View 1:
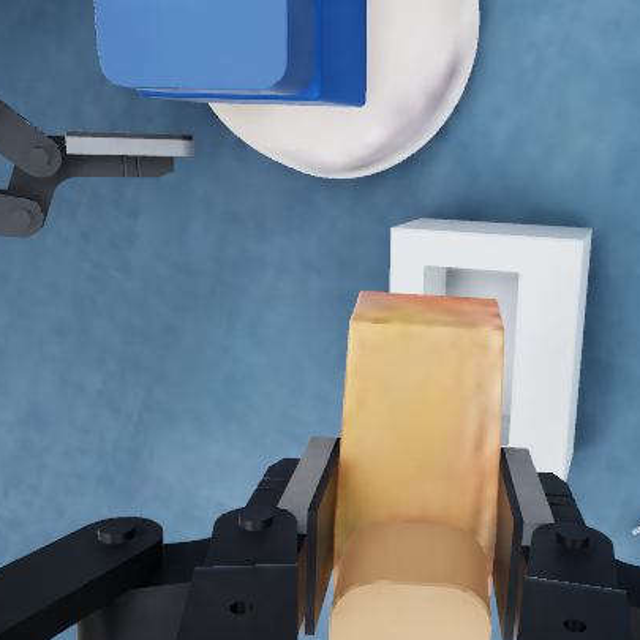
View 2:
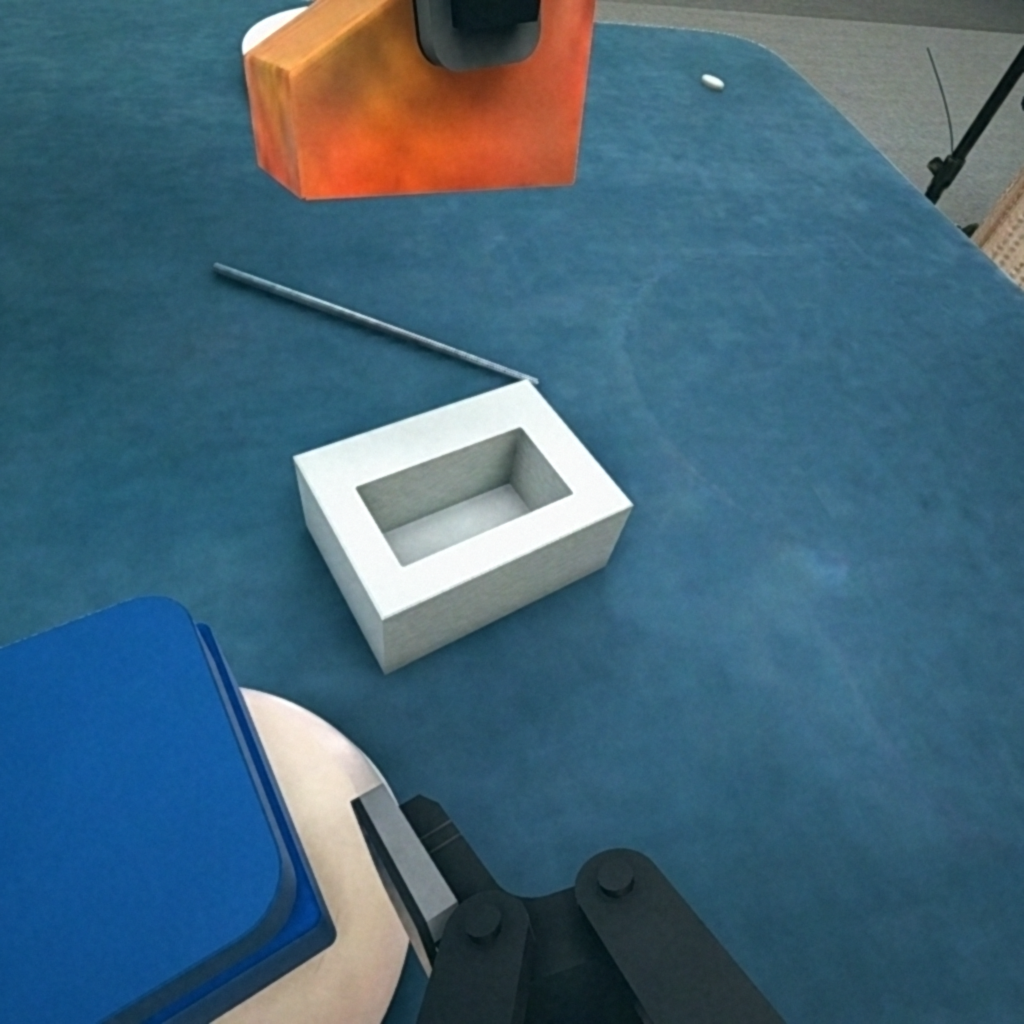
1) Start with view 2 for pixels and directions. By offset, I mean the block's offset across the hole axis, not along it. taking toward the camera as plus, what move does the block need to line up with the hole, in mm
+3.6 mm

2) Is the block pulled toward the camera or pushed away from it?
pushed

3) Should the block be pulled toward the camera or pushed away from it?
pulled

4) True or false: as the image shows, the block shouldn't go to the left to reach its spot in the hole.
True

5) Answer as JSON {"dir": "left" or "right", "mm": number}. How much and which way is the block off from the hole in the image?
{"dir": "left", "mm": 18.7}

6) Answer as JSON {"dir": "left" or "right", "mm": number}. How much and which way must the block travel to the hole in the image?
{"dir": "right", "mm": 18.7}

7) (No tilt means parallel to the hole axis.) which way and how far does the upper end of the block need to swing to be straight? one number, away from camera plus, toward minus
-16°

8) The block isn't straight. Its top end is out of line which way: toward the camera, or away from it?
away

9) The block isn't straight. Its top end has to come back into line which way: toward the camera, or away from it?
toward

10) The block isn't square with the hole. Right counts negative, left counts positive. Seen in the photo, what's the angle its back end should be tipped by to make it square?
-3°

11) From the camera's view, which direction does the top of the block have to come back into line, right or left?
Right

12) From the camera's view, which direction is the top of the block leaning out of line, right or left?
Left
